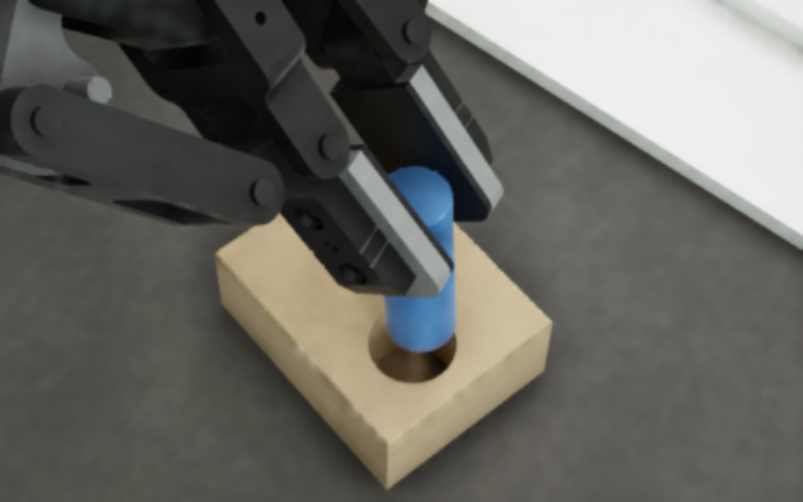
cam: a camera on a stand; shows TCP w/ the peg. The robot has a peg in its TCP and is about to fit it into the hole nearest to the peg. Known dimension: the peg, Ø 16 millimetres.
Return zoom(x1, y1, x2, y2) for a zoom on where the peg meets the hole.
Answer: zoom(240, 100, 560, 420)
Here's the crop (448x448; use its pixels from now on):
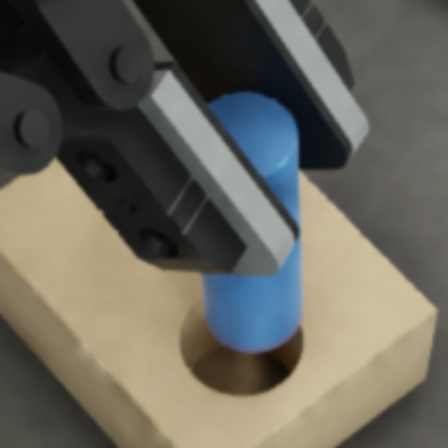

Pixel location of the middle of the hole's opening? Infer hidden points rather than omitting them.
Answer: (241, 340)

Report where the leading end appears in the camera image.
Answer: (253, 311)

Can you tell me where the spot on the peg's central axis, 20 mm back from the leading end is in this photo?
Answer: (249, 244)

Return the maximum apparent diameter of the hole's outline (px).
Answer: 125 px

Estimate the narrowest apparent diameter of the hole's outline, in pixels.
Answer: 110 px

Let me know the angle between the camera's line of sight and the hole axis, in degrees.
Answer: 28.2 degrees

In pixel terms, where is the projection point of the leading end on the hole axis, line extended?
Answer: (241, 332)

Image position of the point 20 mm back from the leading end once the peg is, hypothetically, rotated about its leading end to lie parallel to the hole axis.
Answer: (256, 249)

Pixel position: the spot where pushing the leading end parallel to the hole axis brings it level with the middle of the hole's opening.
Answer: (253, 319)

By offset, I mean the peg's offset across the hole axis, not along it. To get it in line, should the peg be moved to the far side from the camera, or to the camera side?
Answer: To the camera side, 3.9 mm.

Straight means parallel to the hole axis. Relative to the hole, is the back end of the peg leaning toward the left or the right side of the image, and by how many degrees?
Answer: Toward the left side, 3.4 degrees

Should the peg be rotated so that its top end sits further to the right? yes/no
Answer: yes

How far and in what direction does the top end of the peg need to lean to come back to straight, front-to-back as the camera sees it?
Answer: 2.2° toward the camera

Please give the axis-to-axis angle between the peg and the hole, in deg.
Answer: 4.0 degrees
